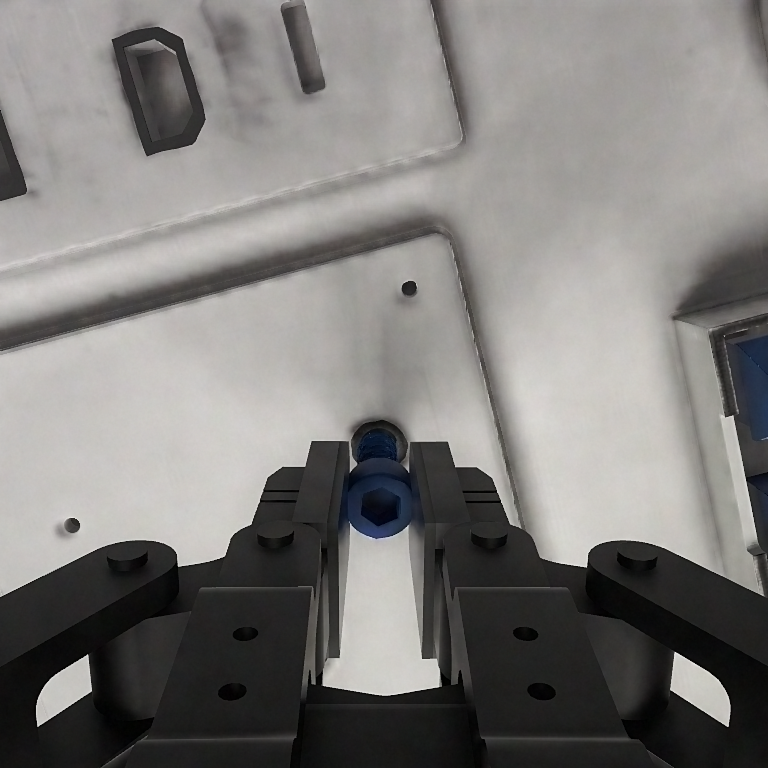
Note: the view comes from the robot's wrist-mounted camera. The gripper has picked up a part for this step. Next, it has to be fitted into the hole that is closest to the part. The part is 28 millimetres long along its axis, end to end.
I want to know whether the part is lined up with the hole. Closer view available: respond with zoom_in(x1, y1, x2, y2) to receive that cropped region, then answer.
zoom_in(320, 400, 430, 510)
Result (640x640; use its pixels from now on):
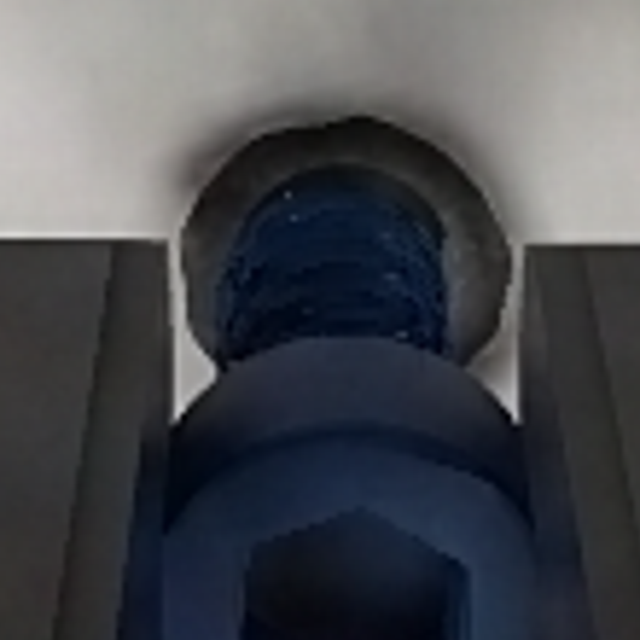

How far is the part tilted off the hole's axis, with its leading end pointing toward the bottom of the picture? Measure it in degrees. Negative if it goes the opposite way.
-7

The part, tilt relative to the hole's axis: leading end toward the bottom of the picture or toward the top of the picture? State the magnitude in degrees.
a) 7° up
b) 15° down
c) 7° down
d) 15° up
a
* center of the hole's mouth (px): (343, 273)
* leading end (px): (332, 287)
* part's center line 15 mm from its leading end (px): (341, 452)
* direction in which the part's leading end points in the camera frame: [-0.03, -0.29, 0.96]

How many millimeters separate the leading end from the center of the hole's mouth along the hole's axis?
Hard to tell when looking along the axis: about 0 to 10 mm. A side view would settle it.
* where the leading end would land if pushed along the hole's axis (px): (332, 280)
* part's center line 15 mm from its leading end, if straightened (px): (335, 401)
